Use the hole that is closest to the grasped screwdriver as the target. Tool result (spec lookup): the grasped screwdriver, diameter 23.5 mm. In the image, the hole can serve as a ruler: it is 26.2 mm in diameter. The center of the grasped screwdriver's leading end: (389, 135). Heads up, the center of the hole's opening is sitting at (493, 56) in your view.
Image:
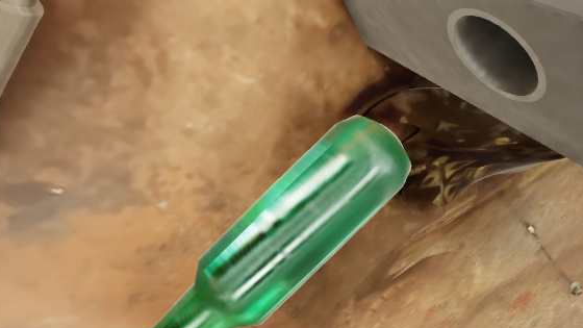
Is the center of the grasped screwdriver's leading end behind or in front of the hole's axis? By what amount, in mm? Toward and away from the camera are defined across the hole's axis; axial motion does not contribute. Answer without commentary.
0.1 mm behind
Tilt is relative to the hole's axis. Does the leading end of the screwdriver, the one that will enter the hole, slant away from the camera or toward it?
away
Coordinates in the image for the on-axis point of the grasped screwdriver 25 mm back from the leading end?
(320, 202)
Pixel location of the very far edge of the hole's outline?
(475, 71)
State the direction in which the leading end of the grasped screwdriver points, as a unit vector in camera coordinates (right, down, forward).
[0.72, -0.70, 0.03]
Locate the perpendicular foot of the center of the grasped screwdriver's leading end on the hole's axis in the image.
(397, 143)
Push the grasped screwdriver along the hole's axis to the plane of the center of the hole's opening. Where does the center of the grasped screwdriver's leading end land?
(485, 49)
